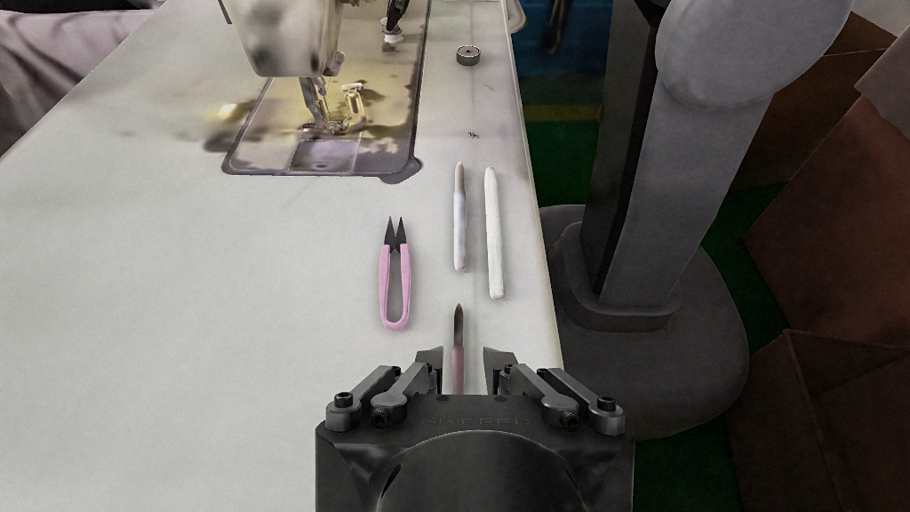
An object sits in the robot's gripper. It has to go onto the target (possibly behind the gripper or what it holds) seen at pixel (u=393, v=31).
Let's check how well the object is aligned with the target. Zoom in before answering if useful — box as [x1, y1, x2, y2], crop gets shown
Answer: [330, 0, 430, 100]
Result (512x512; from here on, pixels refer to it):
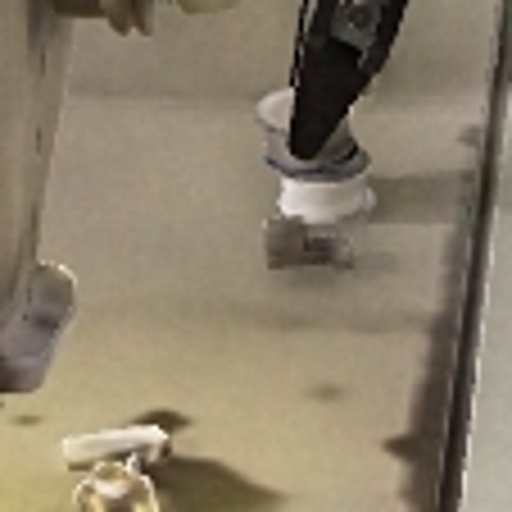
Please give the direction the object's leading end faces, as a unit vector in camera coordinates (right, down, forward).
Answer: [0.01, 0.58, 0.82]
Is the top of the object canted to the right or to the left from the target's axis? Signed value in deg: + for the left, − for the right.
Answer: 1.8
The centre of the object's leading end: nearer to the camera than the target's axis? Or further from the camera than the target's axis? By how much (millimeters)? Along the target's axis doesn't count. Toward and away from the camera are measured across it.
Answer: Unclear from this view: somewhere between 6 mm nearer and 5 mm further. I'd look again from closer, or from another side.
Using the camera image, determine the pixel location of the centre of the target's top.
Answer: (322, 160)
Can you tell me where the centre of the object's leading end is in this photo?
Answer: (309, 151)
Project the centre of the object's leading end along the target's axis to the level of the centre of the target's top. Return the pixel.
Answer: (310, 159)
